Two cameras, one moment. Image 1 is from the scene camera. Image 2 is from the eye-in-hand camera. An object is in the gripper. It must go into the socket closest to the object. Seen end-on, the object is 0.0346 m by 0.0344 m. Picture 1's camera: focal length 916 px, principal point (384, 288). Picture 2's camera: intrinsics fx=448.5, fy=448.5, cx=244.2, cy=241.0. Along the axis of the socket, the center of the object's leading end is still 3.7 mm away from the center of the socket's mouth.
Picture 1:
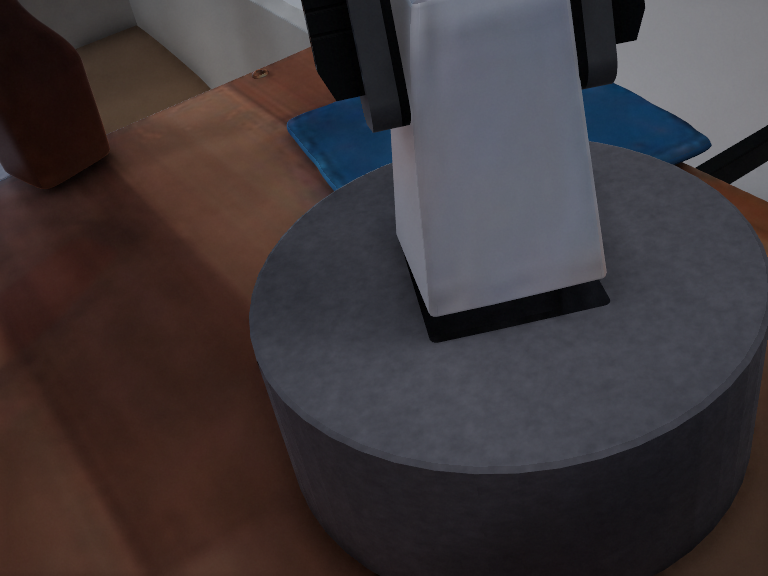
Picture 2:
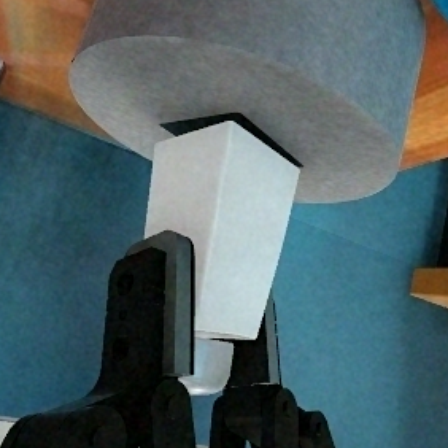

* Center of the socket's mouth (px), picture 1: (498, 268)
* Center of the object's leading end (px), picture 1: (494, 255)
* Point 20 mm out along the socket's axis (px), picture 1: (490, 187)
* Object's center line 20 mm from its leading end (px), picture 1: (485, 165)
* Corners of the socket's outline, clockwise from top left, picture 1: (399, 238), (556, 203), (612, 303), (430, 344)
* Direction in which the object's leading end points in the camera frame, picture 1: [0.15, 0.83, 0.53]
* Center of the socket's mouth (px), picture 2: (232, 145)
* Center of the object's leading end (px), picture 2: (228, 155)
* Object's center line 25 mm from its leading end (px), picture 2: (214, 229)
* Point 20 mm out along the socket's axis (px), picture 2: (215, 203)
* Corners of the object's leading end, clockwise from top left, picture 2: (152, 142), (231, 117), (302, 168), (225, 182)
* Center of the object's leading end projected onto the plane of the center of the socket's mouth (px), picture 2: (230, 145)
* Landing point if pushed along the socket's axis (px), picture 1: (496, 269)

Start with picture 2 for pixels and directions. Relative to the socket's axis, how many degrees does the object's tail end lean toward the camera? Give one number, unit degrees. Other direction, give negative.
4.2

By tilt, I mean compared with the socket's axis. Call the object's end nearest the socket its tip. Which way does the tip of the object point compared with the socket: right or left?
Left

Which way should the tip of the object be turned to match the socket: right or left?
Right

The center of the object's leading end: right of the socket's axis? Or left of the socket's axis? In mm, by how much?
0.5 mm left

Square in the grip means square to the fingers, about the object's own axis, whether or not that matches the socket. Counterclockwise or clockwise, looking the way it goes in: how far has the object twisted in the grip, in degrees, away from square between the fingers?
counterclockwise, 1.8 degrees

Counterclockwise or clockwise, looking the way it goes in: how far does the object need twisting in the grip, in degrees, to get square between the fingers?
clockwise, 1.8 degrees

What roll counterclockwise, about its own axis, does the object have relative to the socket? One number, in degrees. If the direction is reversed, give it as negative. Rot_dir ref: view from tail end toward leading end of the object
2.2
